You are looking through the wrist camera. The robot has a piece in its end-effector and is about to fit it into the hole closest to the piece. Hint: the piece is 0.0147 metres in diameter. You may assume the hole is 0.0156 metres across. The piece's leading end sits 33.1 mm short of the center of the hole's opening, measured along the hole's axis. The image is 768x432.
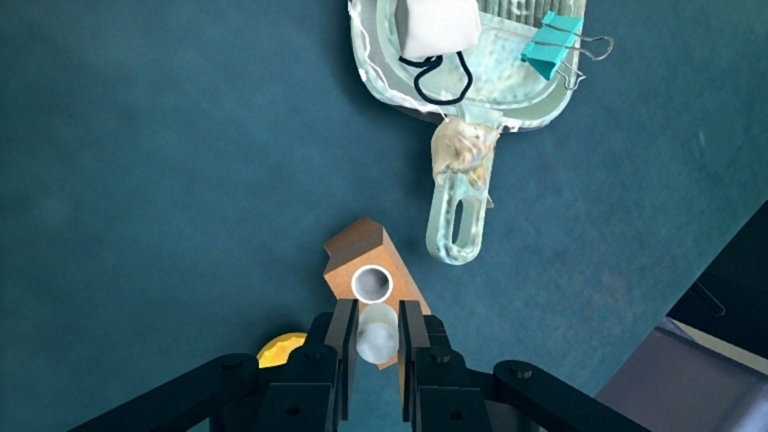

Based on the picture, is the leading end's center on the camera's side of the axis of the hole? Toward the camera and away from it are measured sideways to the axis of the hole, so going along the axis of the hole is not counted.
no

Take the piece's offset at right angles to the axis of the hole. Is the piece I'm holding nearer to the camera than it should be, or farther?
It's farther than it should be.

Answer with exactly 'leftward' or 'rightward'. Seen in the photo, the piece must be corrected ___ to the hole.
leftward

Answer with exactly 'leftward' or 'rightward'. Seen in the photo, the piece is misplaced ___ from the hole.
rightward

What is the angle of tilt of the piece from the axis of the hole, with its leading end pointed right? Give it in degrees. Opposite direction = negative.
-0.1

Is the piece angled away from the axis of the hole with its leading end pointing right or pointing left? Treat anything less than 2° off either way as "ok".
ok

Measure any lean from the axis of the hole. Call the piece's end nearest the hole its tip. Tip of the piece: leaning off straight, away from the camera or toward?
Away

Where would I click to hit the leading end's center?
(378, 319)

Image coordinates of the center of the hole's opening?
(372, 284)

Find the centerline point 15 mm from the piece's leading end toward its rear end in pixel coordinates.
(377, 336)

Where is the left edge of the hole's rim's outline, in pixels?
(354, 283)

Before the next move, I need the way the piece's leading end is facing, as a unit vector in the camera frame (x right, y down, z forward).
[0.00, -0.15, 0.99]

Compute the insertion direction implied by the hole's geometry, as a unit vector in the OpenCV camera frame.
[0.00, -0.20, 0.98]

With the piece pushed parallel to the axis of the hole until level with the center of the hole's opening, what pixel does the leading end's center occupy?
(379, 288)
